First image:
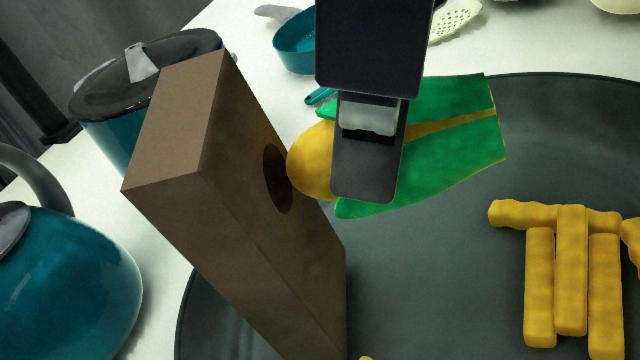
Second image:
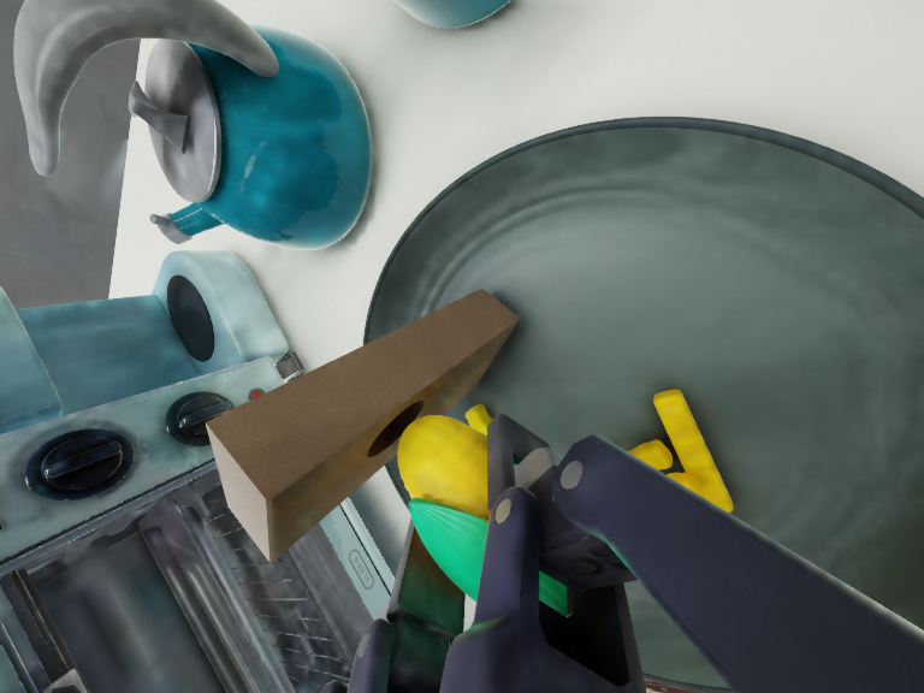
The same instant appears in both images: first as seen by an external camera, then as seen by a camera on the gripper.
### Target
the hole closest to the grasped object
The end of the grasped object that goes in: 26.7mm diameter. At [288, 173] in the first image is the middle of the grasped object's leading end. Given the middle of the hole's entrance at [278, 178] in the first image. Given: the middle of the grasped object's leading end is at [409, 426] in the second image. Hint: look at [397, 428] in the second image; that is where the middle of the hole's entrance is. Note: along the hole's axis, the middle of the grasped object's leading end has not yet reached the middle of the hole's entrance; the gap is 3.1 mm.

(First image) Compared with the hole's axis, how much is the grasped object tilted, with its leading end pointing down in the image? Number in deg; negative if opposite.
3
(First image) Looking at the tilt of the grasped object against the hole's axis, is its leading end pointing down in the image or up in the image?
Down
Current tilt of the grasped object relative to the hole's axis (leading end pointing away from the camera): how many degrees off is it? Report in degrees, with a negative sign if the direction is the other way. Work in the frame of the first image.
0
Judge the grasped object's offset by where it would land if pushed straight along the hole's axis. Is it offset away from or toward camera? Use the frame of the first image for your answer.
Away
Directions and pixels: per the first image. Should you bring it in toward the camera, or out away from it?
In toward the camera
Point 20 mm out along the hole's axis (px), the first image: [328, 166]
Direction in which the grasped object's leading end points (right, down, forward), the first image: [-0.92, 0.28, 0.27]
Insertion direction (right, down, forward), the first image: [-0.94, 0.22, 0.28]
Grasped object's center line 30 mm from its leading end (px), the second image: [469, 488]
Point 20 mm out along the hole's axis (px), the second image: [436, 467]
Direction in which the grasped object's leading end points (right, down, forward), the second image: [-0.73, -0.61, 0.31]
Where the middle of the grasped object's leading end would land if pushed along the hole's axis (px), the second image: [403, 420]
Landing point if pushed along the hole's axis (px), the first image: [281, 175]
